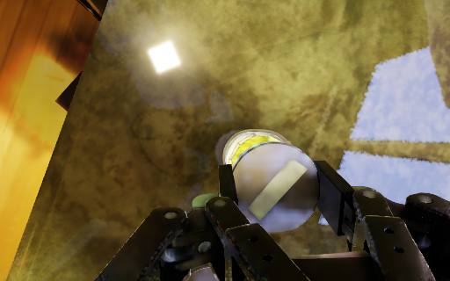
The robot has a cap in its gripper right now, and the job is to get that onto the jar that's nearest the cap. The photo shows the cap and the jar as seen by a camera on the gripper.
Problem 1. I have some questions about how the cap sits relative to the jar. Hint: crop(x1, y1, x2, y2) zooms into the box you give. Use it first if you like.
crop(150, 81, 350, 281)
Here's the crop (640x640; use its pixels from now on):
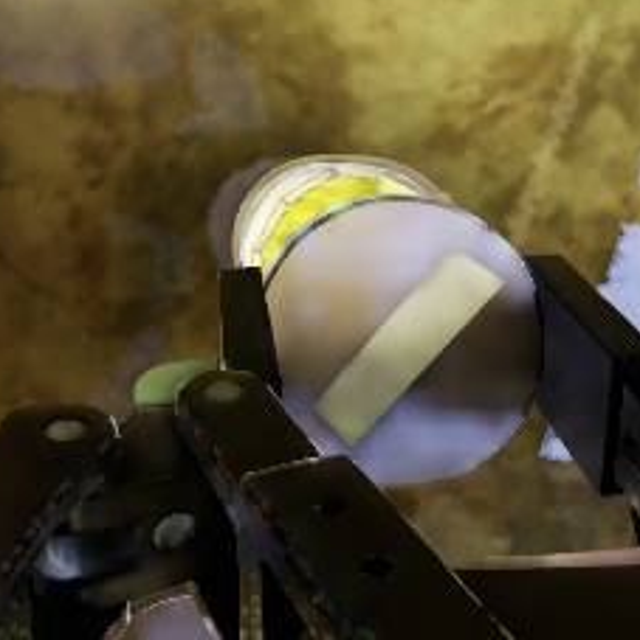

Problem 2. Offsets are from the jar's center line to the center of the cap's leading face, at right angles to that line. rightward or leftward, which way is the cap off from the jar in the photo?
rightward

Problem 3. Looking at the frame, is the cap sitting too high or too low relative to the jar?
Too low

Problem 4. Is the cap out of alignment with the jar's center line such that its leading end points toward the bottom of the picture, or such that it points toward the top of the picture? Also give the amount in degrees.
1.8° down

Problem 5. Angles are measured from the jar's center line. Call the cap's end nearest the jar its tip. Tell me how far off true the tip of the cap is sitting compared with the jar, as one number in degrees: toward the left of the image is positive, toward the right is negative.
-3.3°

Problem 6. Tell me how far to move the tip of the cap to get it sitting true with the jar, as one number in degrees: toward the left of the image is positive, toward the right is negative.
3.3°

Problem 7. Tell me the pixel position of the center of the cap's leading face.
(389, 330)

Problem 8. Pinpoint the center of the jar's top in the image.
(369, 280)

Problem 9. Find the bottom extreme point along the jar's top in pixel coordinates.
(369, 398)

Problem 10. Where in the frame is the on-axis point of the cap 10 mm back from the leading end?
(400, 339)

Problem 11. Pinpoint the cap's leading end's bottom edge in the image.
(389, 470)

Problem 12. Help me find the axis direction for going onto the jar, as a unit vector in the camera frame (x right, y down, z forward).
[-0.07, -0.02, 1.00]

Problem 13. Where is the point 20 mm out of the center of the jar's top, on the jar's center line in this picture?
(396, 296)

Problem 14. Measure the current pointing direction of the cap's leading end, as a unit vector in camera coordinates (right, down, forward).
[-0.01, 0.01, 1.00]

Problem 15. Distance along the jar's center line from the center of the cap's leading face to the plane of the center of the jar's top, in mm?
Hard to tell from nearly end-on: about 0 to 18 mm. A look from the side would settle it.

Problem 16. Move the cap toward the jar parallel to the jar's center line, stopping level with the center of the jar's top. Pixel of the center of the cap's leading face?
(384, 327)

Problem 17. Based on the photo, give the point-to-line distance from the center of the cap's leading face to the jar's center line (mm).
8.2

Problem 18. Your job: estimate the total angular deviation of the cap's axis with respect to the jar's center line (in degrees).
3.7
